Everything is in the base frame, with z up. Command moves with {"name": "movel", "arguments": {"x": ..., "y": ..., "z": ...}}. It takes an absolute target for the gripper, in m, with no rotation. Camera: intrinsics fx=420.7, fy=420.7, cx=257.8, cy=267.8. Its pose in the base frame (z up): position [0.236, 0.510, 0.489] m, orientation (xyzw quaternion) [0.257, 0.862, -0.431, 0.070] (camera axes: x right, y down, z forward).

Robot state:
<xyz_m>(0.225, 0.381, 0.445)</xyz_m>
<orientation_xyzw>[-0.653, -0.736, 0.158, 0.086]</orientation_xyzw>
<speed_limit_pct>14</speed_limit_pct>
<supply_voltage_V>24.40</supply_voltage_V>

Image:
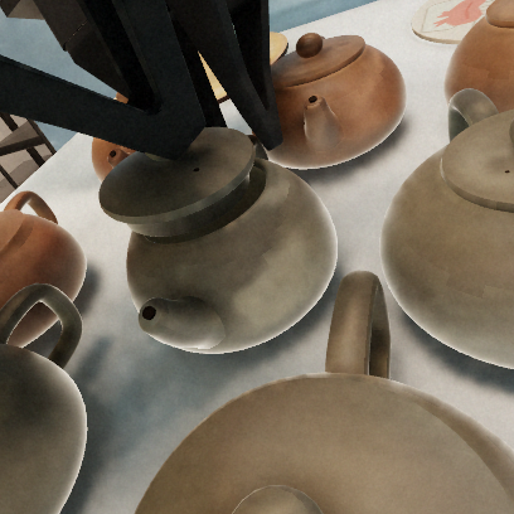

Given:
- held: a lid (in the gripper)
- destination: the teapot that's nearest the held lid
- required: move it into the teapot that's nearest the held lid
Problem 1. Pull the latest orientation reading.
[-0.653, -0.736, 0.158, 0.086]
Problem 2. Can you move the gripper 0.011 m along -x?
{"name": "movel", "arguments": {"x": 0.214, "y": 0.381, "z": 0.445}}
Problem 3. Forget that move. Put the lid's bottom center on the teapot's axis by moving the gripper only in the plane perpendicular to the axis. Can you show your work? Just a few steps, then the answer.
Now at (0.225, 0.381, 0.445)
Move by (-0.004, 0.001, 0.000)
x: 0.225 - 0.004 = 0.221
y: 0.381 + 0.001 = 0.382
z: 0.445 + 0.000 = 0.445
Final answer: {"name": "movel", "arguments": {"x": 0.221, "y": 0.382, "z": 0.445}}
